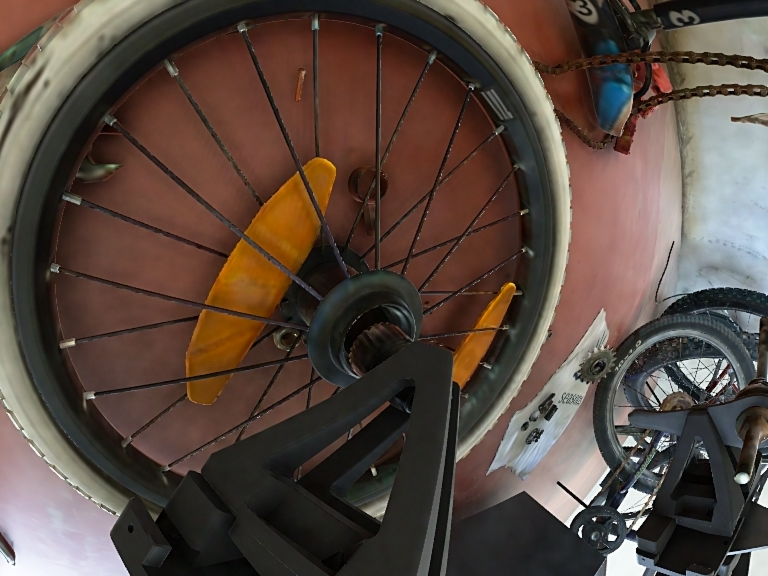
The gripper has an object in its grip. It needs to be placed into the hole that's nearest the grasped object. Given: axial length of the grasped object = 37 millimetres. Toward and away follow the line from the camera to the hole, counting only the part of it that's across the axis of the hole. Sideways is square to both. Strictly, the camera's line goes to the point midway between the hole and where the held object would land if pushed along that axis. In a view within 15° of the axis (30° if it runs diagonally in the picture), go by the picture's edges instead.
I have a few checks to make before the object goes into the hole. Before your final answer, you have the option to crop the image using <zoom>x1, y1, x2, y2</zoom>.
<zoom>240, 230, 440, 430</zoom>
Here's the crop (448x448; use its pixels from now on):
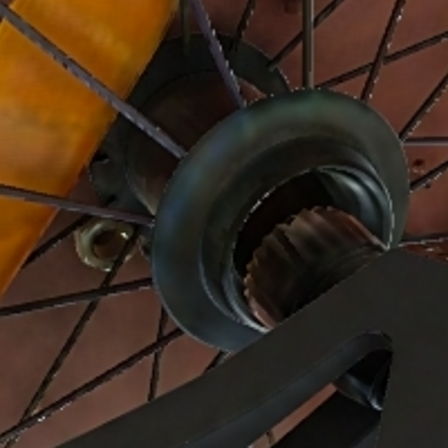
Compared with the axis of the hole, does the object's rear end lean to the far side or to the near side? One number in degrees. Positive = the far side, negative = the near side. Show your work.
If it were straight, the object would be seen about 42° from end-on
It's seen about 53° from end-on
Its rear end leans 53 - 42 = 11° to the far side, so its leading end points to the near side
Answer: 11
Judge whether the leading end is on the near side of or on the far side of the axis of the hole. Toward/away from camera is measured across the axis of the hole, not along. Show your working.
Leading end at (295, 258), hole at (313, 251)
Gap along the axis ≈ 8.1 mm
Pushed straight in, it lands at (274, 237)
Its miss has a component of 38.0 px to the near side
Scale that way ≈ 4.02 px/mm
Offset = 38.0 / 4.02 = 9.5 mm
Answer: Near side
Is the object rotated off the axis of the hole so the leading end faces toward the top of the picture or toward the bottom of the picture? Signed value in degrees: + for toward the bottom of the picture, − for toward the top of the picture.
0
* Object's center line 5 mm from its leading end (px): (312, 274)
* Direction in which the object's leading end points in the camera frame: [-0.60, -0.45, 0.66]
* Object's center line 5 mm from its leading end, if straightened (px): (309, 271)
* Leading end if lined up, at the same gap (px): (335, 271)
